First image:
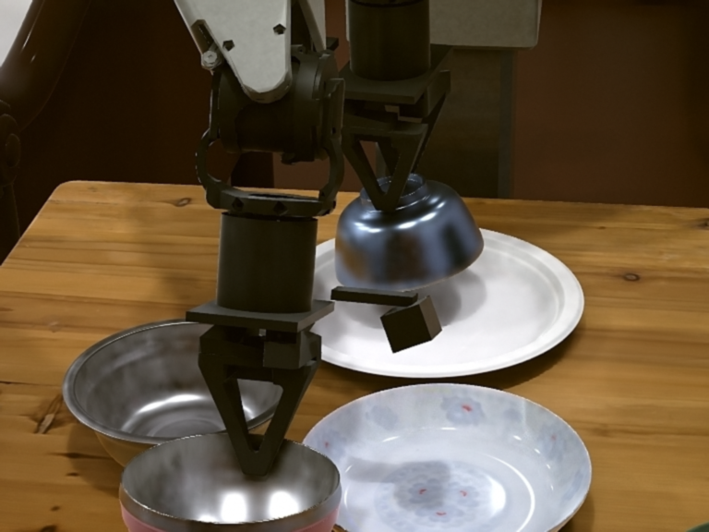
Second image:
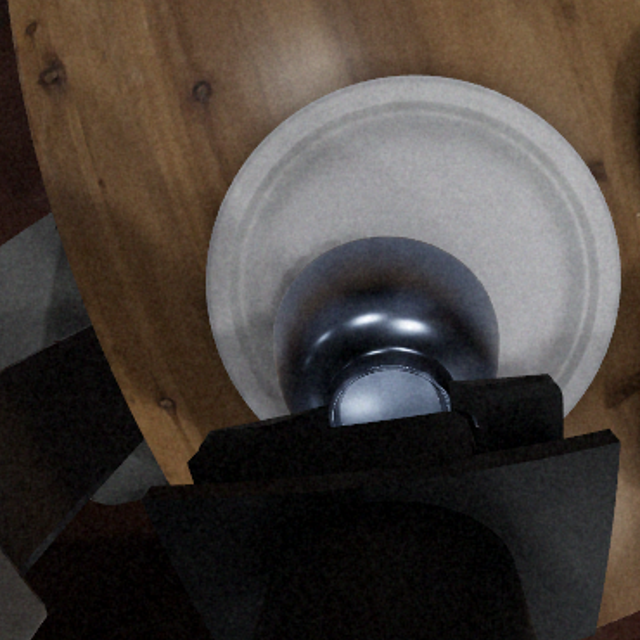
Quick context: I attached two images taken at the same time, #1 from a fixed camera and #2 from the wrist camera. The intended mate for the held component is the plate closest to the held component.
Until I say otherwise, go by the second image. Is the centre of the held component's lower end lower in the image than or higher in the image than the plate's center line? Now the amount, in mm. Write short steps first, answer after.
Leading end at [386, 344], plate at [419, 296]
Gap along the axis ≈ 16.8 mm
Pushed straight in, it lands at [386, 334]
Its miss has a component of 38.4 px toward the bottom of the picture
Scale that way ≈ 1.83 px/mm
Offset = 38.4 / 1.83 = 21.0 mm
So: Lower, 21.0 mm
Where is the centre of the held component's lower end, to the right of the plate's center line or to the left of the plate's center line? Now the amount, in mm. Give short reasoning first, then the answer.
Leading end at [386, 344], plate at [419, 296]
Gap along the axis ≈ 16.8 mm
Pushed straight in, it lands at [386, 334]
Its miss has a component of 32.6 px left
Scale that way ≈ 1.88 px/mm
Offset = 32.6 / 1.88 = 17.3 mm
So: Left, 17.3 mm
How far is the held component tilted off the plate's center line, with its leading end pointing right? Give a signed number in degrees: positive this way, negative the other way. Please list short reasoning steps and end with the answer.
Leading end at [386, 344]
50 mm back along its center line: [390, 403]
If it were straight, that would be at [385, 380]
The difference has a component of 4.4 px right
At about 2.44 px/mm, that's 4.4 / 2.44 = 1.8 mm
Its rear end leans asin(1.8 / 50) = 2° that way, so its leading end points left
So: -2
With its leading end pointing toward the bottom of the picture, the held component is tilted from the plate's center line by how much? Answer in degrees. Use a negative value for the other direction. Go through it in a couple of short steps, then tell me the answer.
Leading end at [386, 344]
50 mm back along its center line: [390, 403]
If it were straight, that would be at [385, 380]
The difference has a component of 23.4 px toward the bottom of the picture
At about 2.24 px/mm, that's 23.4 / 2.24 = 10.4 mm
Its rear end leans asin(10.4 / 50) = 12° that way, so its leading end points toward the top of the picture
So: -12
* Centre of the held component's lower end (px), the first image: [409, 258]
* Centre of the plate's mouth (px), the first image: [425, 294]
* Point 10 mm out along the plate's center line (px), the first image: [425, 282]
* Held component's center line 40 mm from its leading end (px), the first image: [398, 211]
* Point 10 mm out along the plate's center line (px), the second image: [420, 300]
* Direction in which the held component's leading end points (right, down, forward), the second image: [-0.03, -0.44, 0.90]
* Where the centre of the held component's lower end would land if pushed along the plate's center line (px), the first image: [409, 278]
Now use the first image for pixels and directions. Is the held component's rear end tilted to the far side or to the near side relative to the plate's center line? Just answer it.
Far side
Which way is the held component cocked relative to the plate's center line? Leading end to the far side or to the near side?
Near side
